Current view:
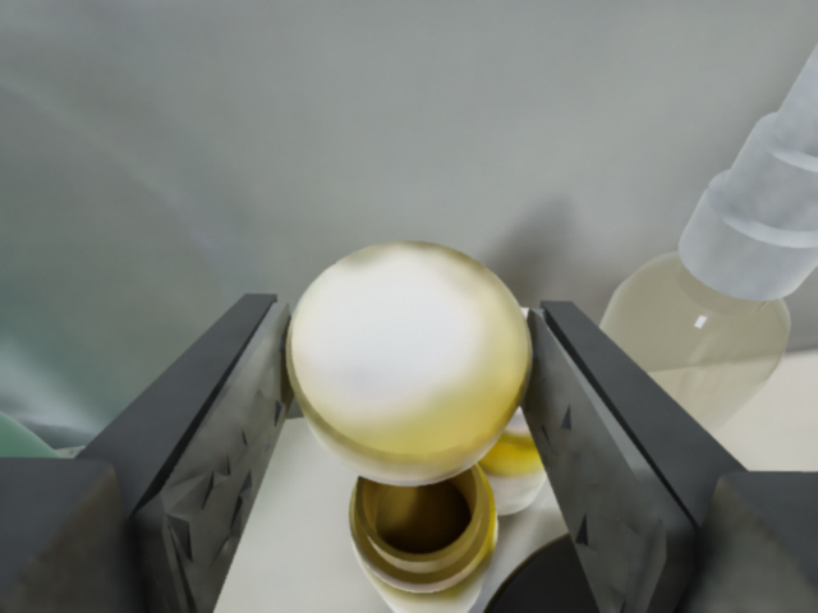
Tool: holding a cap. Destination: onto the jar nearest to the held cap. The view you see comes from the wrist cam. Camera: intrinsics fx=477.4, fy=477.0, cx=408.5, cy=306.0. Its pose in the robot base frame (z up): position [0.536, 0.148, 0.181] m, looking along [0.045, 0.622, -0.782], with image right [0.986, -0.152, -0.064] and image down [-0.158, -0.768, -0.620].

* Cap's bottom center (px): (406,376)
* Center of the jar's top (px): (419,491)
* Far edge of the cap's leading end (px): (395,287)
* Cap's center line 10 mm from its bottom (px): (409,348)
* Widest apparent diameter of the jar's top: 133 px
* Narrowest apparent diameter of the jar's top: 127 px
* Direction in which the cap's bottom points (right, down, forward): [-0.03, 0.49, 0.87]
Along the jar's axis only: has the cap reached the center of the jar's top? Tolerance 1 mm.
No
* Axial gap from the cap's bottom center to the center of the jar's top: 37.2 mm
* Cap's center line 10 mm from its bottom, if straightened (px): (402,338)
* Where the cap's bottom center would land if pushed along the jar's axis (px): (418,465)
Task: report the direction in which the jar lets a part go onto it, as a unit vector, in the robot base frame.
[0.00, 0.00, -1.00]
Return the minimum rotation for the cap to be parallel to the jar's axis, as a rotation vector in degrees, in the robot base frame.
[-10, -4, 0]
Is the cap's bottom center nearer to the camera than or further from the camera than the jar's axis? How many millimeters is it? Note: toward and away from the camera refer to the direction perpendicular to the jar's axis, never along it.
Further, 5.3 mm
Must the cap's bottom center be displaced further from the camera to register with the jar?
No
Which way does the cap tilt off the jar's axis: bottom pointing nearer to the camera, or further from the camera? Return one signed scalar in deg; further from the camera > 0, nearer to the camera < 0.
9
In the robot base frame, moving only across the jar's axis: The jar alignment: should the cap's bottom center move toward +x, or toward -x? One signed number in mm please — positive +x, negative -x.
-0.8
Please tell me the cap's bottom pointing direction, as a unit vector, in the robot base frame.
[-0.07, 0.17, -0.98]
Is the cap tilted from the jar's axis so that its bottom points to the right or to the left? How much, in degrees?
Left, 4 degrees
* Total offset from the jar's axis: 5.3 mm
